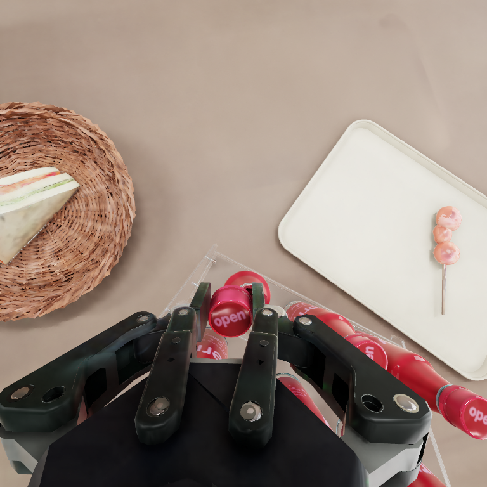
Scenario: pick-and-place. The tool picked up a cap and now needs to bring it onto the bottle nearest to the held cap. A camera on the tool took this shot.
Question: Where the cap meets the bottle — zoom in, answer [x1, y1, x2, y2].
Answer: [190, 250, 300, 360]
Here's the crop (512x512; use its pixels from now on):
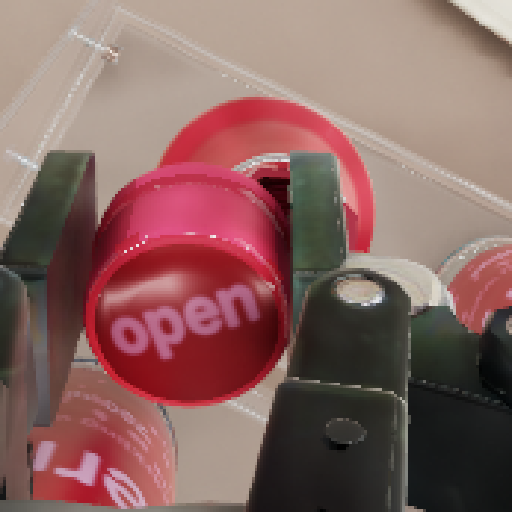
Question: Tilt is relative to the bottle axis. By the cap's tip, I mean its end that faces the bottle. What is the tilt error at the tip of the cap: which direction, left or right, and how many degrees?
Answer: Right, 3°
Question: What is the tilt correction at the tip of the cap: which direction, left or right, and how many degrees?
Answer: Left, 3°
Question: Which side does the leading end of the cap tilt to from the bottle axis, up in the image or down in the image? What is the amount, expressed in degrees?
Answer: Up, 26°
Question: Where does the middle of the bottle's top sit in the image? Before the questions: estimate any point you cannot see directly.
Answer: (284, 241)
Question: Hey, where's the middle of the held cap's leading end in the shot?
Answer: (194, 251)
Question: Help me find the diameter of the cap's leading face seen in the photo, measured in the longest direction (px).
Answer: 200 px
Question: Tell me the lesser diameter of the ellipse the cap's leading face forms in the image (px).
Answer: 174 px
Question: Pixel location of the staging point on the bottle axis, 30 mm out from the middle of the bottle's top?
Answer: (303, 264)
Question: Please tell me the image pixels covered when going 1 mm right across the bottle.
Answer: 6.4
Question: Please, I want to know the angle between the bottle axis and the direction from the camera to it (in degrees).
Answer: 7°
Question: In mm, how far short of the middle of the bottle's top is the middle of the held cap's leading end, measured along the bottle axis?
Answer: Unclear when looking along the axis: roughly 4 to 23 mm. A side view would settle it.
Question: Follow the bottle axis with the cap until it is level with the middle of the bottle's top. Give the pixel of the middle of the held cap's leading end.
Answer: (194, 245)
